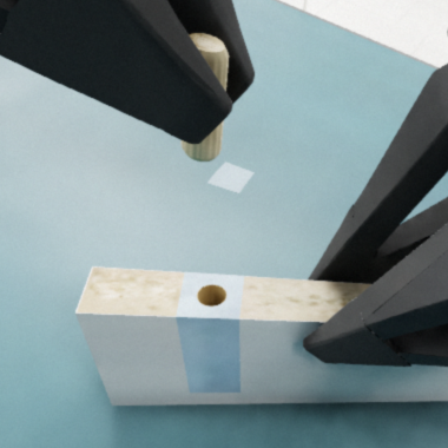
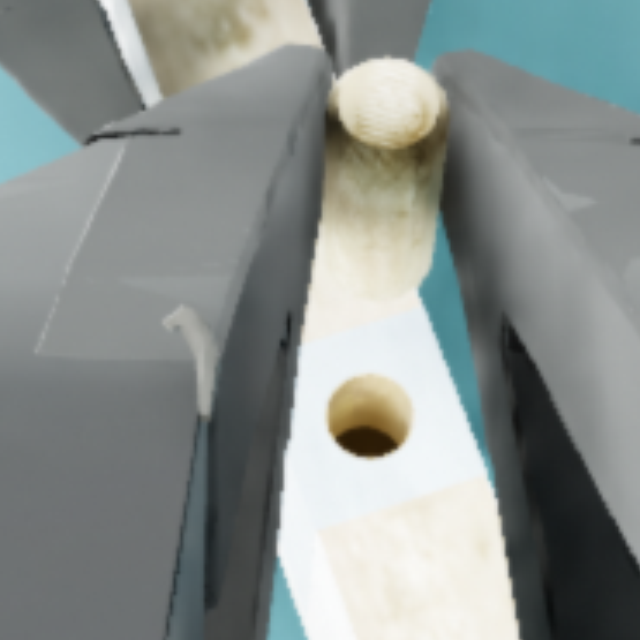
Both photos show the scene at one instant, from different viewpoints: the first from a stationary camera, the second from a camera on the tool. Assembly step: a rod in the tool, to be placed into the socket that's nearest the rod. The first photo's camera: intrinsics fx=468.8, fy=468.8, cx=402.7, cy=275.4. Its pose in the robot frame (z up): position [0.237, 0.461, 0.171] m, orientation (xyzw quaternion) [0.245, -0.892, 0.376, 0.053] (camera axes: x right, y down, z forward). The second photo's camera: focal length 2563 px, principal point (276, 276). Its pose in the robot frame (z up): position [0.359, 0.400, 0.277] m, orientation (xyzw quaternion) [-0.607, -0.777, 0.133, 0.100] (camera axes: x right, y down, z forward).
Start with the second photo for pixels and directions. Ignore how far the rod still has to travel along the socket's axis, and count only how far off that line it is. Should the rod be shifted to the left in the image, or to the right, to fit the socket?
It should be shifted to the right.
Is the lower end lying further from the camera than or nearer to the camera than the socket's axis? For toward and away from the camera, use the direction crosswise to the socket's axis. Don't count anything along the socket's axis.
nearer
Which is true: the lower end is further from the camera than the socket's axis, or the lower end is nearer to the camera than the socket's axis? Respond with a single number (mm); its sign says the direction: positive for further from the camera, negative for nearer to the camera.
-2
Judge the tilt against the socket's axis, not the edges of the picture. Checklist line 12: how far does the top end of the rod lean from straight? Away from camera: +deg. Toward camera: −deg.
4°
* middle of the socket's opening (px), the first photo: (212, 295)
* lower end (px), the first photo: (201, 152)
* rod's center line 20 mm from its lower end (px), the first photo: (205, 67)
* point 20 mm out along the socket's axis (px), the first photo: (211, 248)
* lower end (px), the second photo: (376, 259)
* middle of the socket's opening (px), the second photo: (370, 416)
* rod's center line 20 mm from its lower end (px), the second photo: (386, 136)
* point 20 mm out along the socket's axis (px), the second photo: (376, 349)
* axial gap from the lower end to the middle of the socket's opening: 49 mm
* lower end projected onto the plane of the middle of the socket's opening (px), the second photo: (359, 440)
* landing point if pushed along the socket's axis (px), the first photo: (205, 290)
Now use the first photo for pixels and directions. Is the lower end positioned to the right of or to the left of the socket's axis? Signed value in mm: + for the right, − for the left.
-2
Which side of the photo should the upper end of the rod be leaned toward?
The left.
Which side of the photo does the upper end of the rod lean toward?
The right.
